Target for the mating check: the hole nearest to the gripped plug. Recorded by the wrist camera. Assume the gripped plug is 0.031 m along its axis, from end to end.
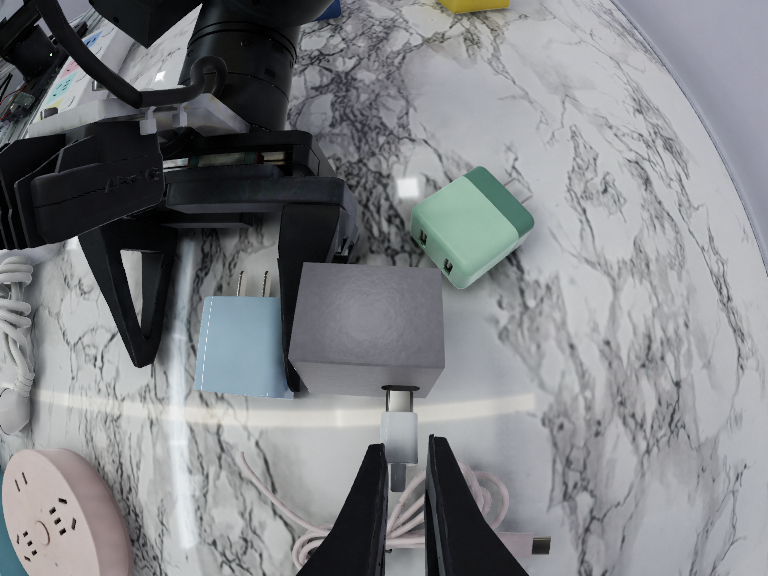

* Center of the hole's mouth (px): (400, 388)
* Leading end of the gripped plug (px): (399, 391)
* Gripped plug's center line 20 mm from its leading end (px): (398, 456)
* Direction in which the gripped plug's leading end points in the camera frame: [0.03, -0.81, 0.59]
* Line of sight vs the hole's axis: 75.6°
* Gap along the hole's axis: 1 mm
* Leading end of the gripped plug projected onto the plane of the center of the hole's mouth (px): (399, 388)
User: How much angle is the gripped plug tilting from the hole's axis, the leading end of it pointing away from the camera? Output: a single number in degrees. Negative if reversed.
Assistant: +5.8
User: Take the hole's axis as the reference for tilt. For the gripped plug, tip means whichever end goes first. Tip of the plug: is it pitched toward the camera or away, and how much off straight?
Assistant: Away, 5.8°
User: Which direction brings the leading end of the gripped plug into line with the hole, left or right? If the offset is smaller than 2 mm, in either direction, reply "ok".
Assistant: ok
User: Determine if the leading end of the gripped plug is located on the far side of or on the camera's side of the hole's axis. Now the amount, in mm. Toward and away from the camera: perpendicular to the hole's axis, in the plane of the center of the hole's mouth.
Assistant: 1 mm to the far side
